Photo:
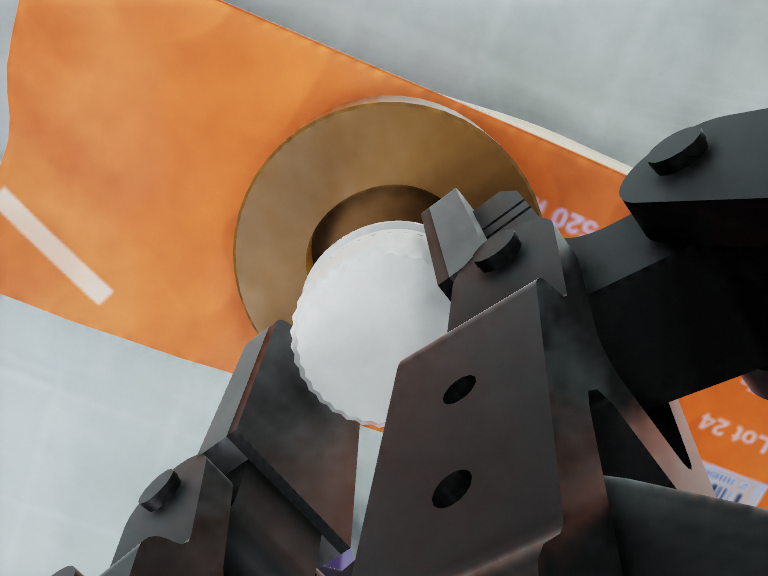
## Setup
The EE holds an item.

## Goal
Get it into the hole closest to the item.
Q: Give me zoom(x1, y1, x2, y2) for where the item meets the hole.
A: zoom(240, 110, 580, 450)
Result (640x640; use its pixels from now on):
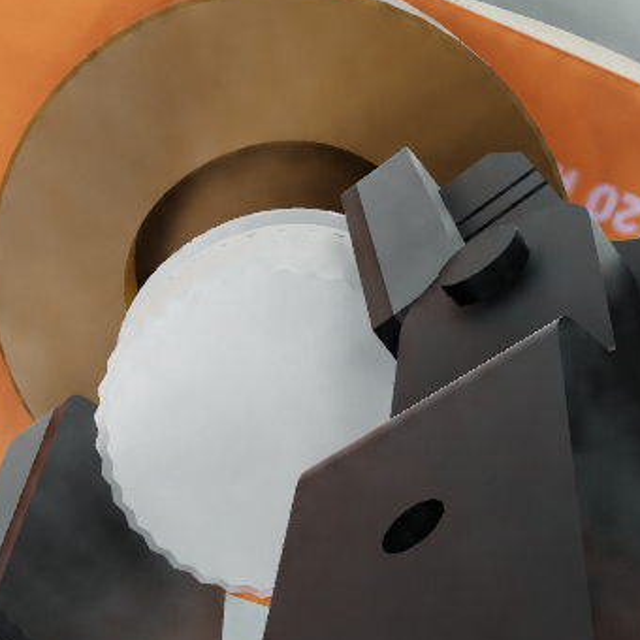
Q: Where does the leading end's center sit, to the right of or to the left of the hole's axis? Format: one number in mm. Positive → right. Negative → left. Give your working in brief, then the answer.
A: Leading end at (287, 372), hole at (281, 289)
Gap along the axis ≈ 26.3 mm
Pushed straight in, it lands at (286, 291)
Its miss has a component of 4.8 px right
Scale that way ≈ 9.16 px/mm
Offset = 4.8 / 9.16 = 0.5 mm
Answer: +0.5
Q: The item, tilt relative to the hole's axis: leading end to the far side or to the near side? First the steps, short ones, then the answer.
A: If it were straight, the item would be seen about 20° from end-on
It's seen about 15° from end-on
Its tail end leans 20 - 15 = 5° to the near side, so its leading end points to the far side
Answer: far side
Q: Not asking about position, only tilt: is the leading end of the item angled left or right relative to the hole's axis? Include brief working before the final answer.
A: Leading end at (287, 372)
10 mm back along its center line: (277, 401)
If it were straight, that would be at (288, 412)
The difference has a component of 10.8 px left
At about 11.88 px/mm, that's 10.8 / 11.88 = 0.9 mm
Its tail end leans asin(0.9 / 10) = 5° that way, so its leading end points right
Answer: right
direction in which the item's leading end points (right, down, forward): [0.10, -0.21, 0.97]
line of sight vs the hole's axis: 16°
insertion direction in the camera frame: [0.01, -0.31, 0.95]
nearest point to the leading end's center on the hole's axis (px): (282, 370)
